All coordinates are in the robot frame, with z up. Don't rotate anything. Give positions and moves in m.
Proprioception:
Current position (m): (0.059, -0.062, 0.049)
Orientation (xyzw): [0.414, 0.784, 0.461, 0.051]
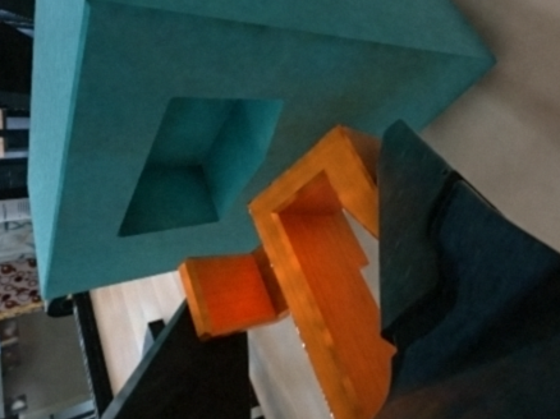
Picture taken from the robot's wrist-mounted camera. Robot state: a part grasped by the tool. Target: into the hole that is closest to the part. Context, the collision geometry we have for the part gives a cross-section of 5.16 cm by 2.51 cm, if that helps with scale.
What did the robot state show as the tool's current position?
(0.059, -0.062, 0.049)
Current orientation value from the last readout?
[0.414, 0.784, 0.461, 0.051]
